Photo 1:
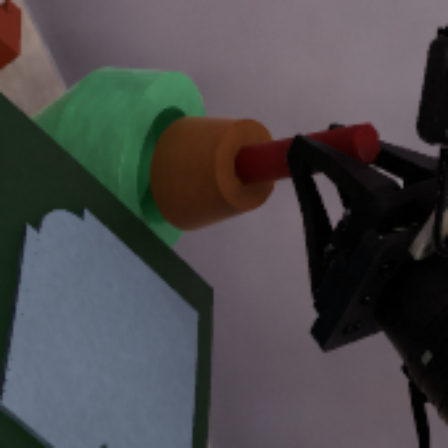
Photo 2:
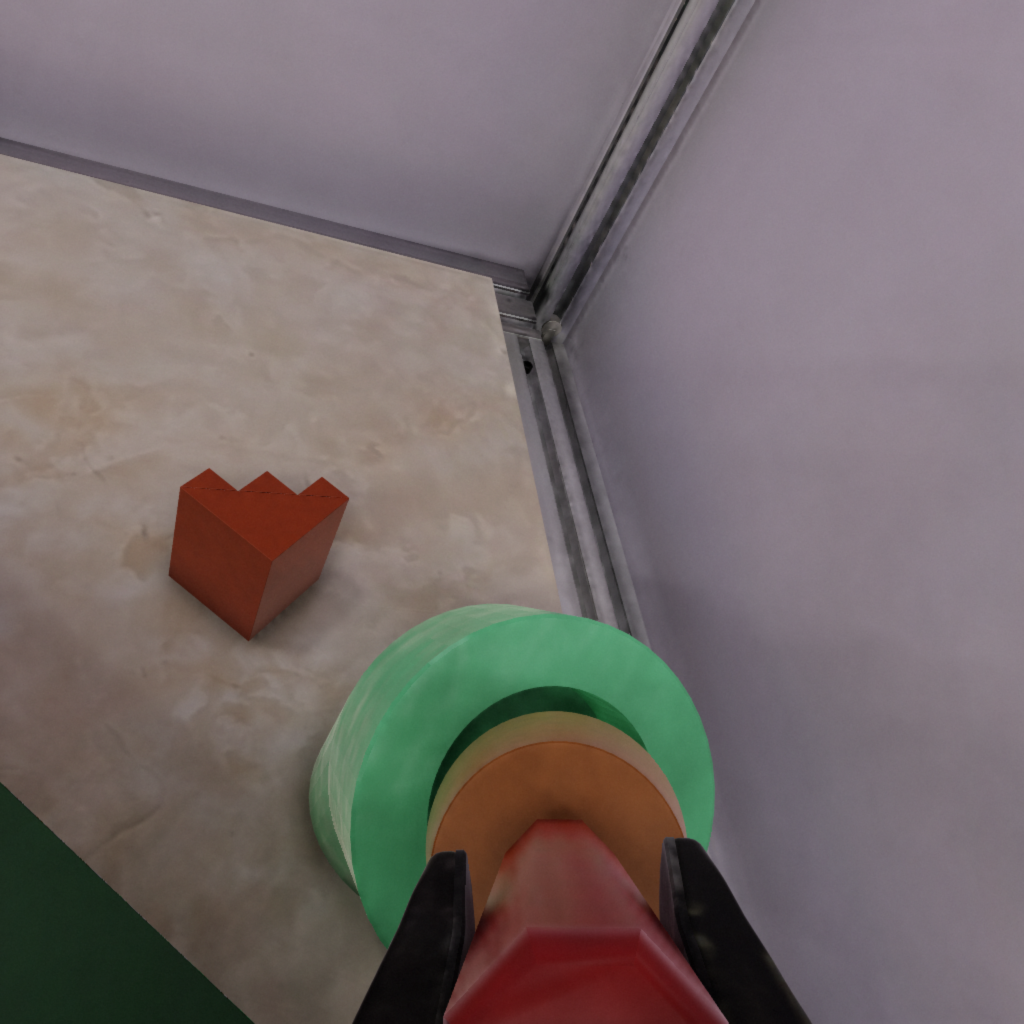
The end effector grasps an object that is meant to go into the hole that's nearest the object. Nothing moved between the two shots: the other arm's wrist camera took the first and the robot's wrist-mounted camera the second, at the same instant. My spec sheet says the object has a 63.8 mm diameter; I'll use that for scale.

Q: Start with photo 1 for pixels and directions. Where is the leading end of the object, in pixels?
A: [192, 173]
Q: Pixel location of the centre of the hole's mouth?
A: [166, 165]
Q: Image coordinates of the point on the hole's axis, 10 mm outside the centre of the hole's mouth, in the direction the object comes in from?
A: [180, 167]
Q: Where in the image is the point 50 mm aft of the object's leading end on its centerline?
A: [245, 165]
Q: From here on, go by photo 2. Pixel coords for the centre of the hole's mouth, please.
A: [547, 810]
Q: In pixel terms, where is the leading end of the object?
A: [555, 845]
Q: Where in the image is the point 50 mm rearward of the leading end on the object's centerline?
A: [559, 876]
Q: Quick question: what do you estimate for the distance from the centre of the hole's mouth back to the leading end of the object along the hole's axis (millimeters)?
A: 22.6 mm
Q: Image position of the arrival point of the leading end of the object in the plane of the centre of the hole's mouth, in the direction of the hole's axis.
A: [524, 817]
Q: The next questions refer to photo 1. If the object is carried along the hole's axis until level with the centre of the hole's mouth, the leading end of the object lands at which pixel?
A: [160, 169]
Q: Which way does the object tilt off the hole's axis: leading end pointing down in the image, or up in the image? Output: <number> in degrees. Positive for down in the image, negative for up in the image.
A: 9
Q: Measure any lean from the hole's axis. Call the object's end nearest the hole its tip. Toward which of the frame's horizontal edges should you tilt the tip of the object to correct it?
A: Toward the top edge
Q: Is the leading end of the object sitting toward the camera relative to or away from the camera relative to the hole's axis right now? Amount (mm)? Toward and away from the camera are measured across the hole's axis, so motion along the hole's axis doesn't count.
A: toward, 6.4 mm
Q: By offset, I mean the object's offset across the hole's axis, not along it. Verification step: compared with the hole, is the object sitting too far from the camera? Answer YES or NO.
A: NO
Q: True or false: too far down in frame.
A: True
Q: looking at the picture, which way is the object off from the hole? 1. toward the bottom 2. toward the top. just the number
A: 1
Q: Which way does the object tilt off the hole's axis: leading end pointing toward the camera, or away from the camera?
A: away
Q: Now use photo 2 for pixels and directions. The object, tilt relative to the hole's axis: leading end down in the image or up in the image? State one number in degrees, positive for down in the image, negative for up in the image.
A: 14
